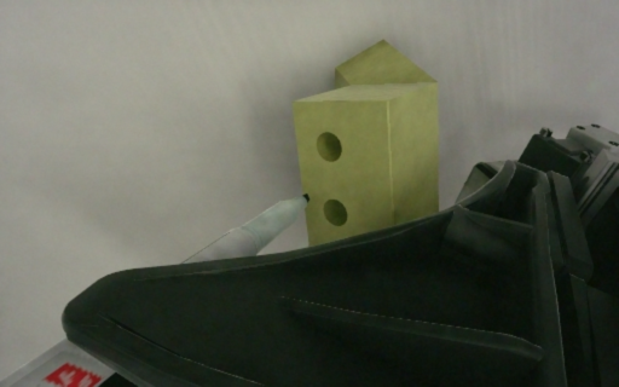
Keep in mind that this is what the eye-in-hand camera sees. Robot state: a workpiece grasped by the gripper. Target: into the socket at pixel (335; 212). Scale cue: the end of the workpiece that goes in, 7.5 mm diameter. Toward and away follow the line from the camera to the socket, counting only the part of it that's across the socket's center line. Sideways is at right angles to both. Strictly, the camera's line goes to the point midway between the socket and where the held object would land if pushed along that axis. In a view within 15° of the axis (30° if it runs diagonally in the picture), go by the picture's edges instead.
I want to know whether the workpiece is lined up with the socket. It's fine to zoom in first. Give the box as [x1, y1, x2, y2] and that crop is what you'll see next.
[240, 150, 370, 280]
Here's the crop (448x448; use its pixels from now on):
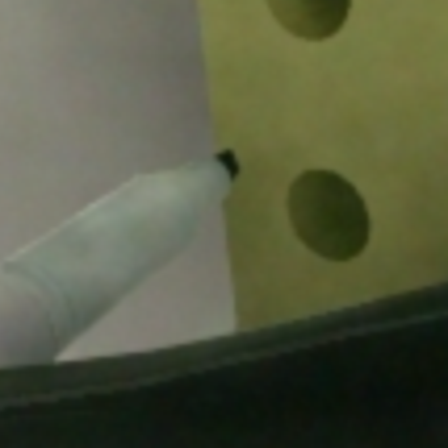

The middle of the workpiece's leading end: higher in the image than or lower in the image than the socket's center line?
higher

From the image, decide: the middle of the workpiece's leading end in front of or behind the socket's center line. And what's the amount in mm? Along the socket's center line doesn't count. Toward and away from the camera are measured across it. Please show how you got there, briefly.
Leading end at (233, 161), socket at (327, 215)
Gap along the axis ≈ 2.0 mm
Pushed straight in, it lands at (245, 154)
Its miss has a component of 37.7 px away from the viewer
Scale that way ≈ 7.89 px/mm
Offset = 37.7 / 7.89 = 4.8 mm
=> 4.8 mm behind

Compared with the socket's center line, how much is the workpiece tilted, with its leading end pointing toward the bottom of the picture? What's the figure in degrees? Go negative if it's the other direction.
-4
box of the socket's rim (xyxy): [286, 168, 370, 261]
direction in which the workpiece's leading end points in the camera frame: [0.52, -0.37, 0.77]
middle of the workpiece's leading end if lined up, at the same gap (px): (315, 223)
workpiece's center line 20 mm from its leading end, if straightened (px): (91, 240)
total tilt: 6°
